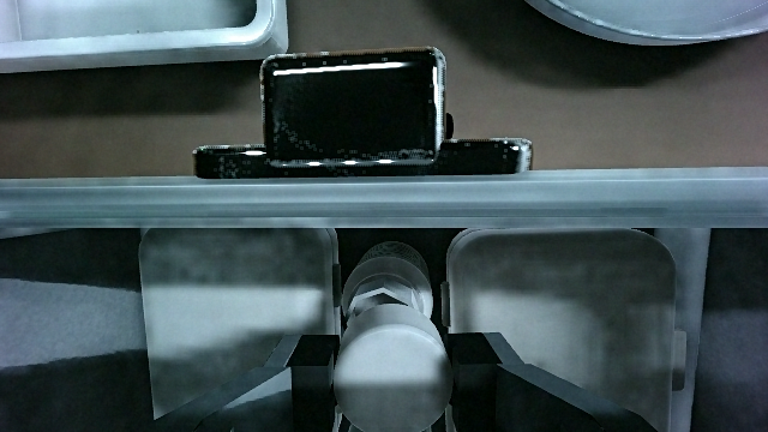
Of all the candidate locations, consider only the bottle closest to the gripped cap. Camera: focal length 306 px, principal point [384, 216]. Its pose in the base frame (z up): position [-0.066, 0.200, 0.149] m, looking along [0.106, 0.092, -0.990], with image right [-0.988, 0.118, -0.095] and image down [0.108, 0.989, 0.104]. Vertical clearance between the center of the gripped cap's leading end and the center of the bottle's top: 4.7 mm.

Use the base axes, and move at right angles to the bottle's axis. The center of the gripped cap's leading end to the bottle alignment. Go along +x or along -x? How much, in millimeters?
+x, 3 mm

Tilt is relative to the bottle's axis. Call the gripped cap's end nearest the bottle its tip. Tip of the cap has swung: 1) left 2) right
1

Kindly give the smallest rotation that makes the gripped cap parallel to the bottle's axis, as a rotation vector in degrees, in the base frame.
[1, 6, 0]

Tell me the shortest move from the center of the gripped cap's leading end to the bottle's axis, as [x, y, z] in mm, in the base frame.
[2.7, -5.7, 0.0]

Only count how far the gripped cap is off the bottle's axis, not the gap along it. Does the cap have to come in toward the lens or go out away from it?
in

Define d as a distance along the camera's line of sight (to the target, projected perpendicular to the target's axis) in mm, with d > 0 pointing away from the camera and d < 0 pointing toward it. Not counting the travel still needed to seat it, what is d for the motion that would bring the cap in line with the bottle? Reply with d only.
-5

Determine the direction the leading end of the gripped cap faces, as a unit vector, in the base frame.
[0.11, -0.01, -0.99]
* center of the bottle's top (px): [381, 326]
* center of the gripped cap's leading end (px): [391, 352]
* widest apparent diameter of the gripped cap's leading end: 103 px
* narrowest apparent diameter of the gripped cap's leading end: 97 px
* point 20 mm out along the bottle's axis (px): [372, 365]
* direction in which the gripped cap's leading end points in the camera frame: [-0.01, -0.11, 0.99]
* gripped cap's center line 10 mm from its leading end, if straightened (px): [388, 374]
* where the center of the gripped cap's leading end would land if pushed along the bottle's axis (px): [392, 344]
